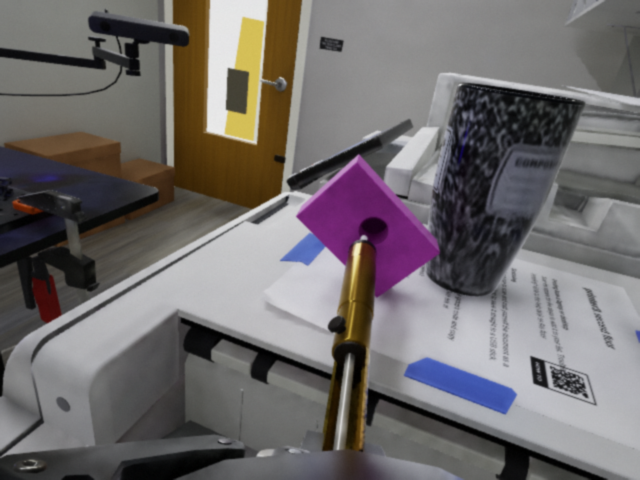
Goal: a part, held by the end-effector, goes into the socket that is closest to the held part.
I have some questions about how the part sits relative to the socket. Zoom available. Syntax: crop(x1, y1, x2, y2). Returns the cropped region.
crop(320, 200, 420, 300)
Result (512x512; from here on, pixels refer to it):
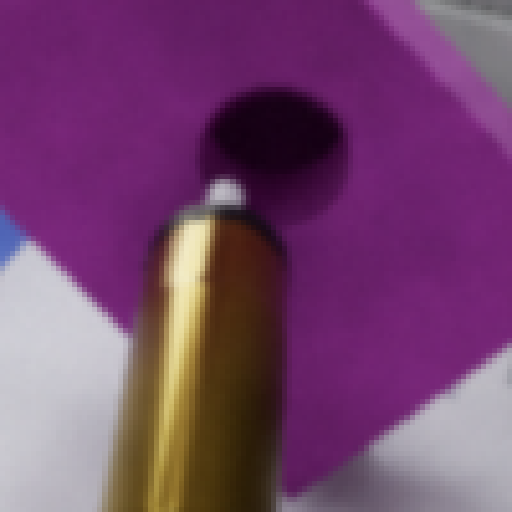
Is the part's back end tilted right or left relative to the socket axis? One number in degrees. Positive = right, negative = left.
0
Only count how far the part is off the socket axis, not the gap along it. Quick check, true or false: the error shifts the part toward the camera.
False
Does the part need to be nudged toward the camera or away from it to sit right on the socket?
Toward it
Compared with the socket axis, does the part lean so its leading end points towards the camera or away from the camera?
towards
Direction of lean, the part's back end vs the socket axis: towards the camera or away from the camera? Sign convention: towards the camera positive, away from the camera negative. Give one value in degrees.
-3
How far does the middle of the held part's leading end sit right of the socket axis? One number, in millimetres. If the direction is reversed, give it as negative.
-6.2
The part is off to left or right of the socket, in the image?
Left
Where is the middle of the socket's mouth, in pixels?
x=273, y=159
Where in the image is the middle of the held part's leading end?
x=225, y=195
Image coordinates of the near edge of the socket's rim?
x=279, y=88
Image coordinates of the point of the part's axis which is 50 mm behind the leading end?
x=203, y=381
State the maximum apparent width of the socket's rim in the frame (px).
154 px
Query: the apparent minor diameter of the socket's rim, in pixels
140 px
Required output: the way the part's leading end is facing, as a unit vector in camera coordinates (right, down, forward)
[0.15, -0.45, 0.88]
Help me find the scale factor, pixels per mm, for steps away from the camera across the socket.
6.6
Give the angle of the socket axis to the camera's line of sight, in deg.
23°
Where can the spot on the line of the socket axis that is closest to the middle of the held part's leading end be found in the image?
x=273, y=160
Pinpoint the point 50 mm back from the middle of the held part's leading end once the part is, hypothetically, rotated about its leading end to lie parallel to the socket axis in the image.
x=206, y=363
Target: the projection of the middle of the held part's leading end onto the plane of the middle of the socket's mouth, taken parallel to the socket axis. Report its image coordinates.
x=225, y=194
